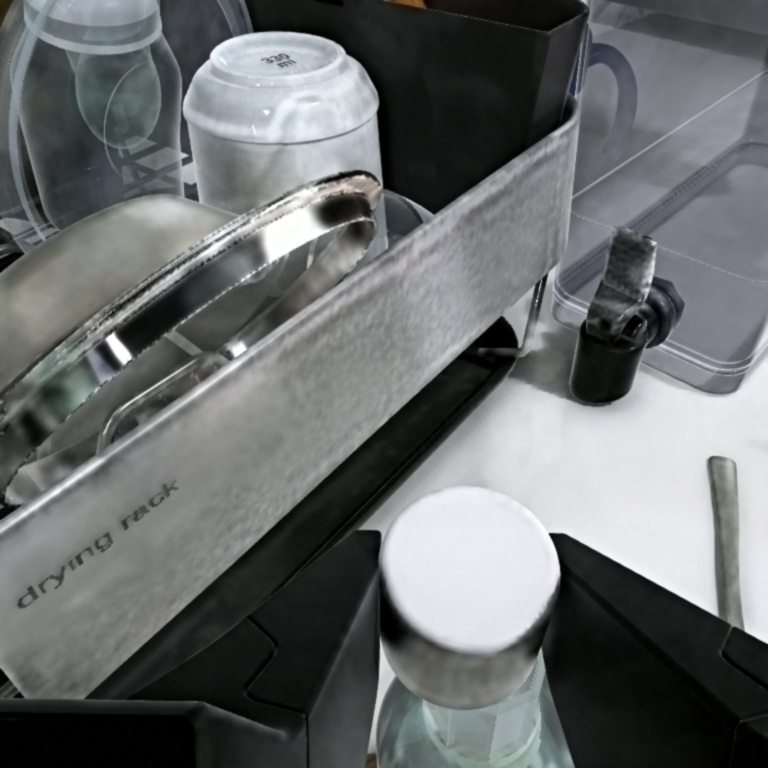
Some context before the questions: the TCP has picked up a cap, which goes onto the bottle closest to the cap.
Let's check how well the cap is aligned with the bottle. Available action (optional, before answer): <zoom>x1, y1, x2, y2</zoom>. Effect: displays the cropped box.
<zoom>270, 468, 570, 768</zoom>
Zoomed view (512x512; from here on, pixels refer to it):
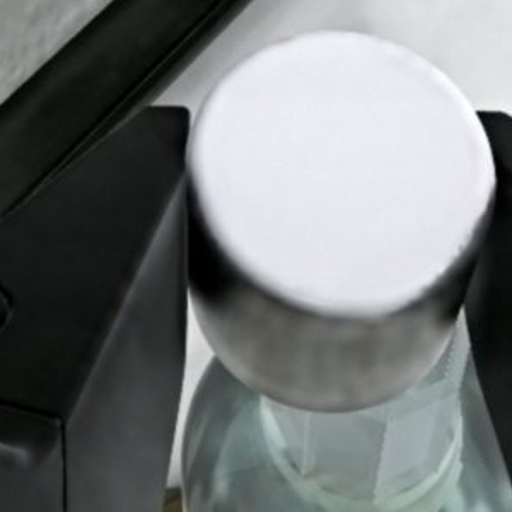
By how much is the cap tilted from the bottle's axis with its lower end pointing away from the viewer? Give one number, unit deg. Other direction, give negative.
7
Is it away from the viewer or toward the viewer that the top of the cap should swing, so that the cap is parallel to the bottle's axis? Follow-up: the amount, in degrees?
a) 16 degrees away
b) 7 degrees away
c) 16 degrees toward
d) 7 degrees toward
b
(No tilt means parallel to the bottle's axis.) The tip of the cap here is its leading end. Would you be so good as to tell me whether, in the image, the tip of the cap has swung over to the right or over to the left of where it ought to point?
It has swung 2° over to the left.
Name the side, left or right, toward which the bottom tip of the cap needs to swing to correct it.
right
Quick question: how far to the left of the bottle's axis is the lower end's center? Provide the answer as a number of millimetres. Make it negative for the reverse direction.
5
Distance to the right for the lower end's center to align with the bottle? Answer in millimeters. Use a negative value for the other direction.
5
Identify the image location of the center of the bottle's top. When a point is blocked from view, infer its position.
(375, 320)
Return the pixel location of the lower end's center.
(322, 272)
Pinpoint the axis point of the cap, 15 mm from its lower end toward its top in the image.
(334, 195)
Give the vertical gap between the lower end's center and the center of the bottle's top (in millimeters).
8
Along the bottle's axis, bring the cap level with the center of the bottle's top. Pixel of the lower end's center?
(318, 319)
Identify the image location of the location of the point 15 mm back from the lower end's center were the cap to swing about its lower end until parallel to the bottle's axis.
(331, 172)
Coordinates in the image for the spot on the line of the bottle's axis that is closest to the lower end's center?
(382, 273)
